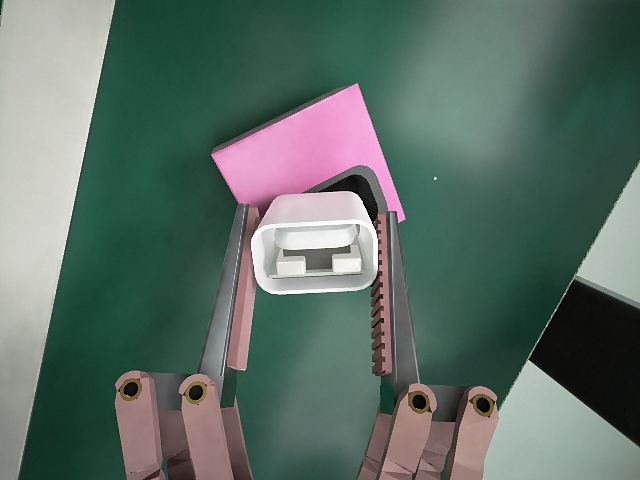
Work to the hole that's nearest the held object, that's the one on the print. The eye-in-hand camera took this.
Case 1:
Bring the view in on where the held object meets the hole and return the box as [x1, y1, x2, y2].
[200, 90, 430, 320]
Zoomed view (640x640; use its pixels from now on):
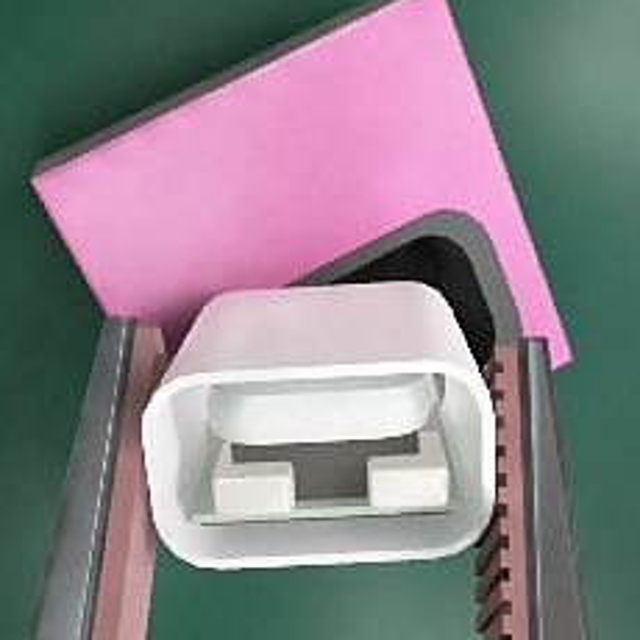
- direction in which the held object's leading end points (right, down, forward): [0.01, -0.36, 0.93]
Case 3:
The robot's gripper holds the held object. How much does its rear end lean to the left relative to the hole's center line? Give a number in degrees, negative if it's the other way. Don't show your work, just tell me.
15
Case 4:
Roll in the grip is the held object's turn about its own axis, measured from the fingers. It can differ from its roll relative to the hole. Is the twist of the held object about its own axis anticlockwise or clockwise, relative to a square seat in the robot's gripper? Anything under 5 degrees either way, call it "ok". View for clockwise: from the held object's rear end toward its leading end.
anticlockwise
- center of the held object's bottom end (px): (326, 359)
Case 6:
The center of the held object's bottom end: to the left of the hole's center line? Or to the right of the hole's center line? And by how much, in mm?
10.6 mm left
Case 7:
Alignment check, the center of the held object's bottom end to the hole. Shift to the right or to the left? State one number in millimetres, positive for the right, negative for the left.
10.6
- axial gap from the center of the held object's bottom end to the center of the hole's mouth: 7.9 mm
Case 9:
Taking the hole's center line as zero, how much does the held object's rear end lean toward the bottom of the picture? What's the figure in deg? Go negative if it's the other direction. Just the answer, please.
2
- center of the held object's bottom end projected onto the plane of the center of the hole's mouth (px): (315, 347)
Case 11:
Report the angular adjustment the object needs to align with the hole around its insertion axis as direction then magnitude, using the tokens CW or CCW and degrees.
CCW 21
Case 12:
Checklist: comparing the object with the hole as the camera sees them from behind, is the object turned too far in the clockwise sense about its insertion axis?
Yes
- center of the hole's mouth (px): (372, 348)
